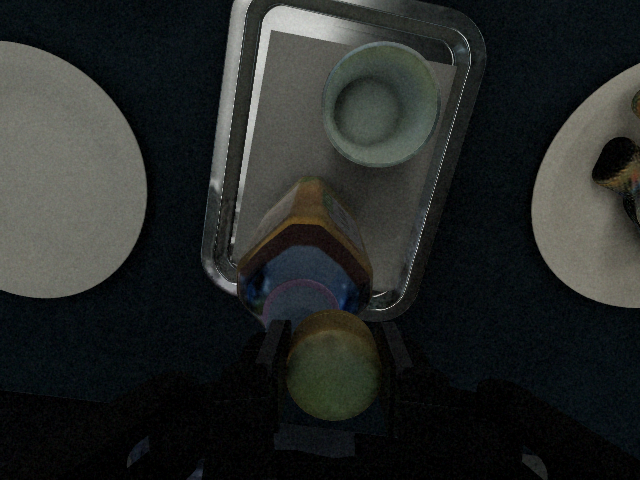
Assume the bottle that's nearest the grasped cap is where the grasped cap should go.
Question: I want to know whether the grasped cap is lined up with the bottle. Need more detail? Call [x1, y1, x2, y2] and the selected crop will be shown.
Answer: [250, 250, 450, 450]
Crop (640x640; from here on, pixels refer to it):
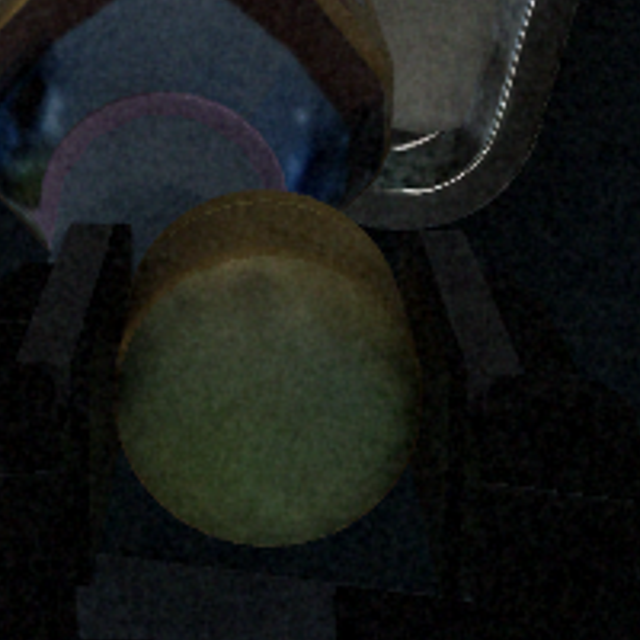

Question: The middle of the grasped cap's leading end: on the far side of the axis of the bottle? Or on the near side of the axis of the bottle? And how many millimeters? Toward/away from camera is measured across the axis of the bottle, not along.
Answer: Near side, 1.0 mm

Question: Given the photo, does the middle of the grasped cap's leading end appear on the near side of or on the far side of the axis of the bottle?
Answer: Near side

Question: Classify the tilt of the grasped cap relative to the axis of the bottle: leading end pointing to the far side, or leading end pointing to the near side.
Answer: Far side

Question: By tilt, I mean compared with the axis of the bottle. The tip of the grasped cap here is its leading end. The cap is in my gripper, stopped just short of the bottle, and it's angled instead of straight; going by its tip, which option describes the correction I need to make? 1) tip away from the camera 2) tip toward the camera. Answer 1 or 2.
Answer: 2

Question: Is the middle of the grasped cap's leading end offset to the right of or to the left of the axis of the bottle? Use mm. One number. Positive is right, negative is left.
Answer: +12.9

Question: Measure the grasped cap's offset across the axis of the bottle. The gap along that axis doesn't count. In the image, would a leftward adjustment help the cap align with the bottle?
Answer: Yes

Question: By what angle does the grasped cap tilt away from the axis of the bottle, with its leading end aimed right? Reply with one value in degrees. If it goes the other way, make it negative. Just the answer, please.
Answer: +1

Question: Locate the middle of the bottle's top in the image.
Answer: (156, 285)

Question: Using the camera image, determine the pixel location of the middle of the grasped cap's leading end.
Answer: (263, 323)

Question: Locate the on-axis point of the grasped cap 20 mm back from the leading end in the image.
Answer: (265, 398)

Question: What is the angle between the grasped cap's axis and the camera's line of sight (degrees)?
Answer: 21 deg

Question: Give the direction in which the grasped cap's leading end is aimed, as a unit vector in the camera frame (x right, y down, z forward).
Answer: [0.02, -0.11, 0.99]

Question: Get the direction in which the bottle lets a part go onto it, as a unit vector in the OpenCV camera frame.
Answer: [0.02, -0.28, 0.96]

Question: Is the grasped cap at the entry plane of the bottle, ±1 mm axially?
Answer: No

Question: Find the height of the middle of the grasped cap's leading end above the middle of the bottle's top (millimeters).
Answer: 8.9 mm

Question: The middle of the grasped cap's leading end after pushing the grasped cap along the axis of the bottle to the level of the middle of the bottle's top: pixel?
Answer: (262, 284)

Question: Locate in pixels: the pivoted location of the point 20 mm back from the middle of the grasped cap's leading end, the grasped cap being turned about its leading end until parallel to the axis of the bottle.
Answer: (266, 429)
